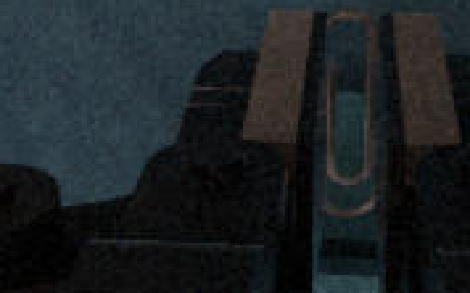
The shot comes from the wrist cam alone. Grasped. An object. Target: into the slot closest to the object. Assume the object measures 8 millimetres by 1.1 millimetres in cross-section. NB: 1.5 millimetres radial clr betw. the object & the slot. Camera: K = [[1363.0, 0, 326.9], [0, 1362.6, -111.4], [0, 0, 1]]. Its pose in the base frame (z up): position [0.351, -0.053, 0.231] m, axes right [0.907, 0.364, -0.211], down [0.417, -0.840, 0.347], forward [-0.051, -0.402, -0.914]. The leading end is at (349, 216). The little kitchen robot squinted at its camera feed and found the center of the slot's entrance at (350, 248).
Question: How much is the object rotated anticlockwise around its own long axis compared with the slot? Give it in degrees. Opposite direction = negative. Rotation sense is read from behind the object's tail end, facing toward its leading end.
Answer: 23
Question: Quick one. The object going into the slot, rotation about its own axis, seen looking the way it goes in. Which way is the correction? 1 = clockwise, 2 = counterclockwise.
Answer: 1
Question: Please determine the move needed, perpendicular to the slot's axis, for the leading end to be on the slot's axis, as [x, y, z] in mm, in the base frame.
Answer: [-0.2, -0.1, 0.1]
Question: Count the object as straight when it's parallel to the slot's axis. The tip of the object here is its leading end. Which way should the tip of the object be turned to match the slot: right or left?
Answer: Right
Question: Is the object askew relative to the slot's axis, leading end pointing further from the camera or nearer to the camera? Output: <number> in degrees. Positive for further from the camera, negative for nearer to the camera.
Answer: 2
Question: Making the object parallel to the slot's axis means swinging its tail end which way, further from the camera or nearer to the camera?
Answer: Further
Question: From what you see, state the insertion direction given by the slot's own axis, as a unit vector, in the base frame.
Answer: [0.45, -0.89, 0.00]
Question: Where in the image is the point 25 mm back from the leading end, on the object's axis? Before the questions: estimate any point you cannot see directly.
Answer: (351, 34)
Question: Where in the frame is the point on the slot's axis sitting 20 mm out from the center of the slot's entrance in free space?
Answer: (337, 105)
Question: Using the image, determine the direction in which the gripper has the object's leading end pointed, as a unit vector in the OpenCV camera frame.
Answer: [0.00, 0.93, 0.36]
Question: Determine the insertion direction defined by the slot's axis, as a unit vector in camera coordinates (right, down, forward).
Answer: [0.08, 0.94, 0.34]
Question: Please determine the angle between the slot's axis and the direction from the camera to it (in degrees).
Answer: 56 degrees
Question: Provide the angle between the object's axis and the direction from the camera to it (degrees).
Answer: 55 degrees
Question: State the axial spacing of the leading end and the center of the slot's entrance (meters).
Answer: 0.005 m
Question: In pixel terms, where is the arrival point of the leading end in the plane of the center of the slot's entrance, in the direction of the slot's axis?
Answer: (352, 248)
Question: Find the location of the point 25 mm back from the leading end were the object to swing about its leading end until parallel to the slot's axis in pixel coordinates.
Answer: (332, 32)
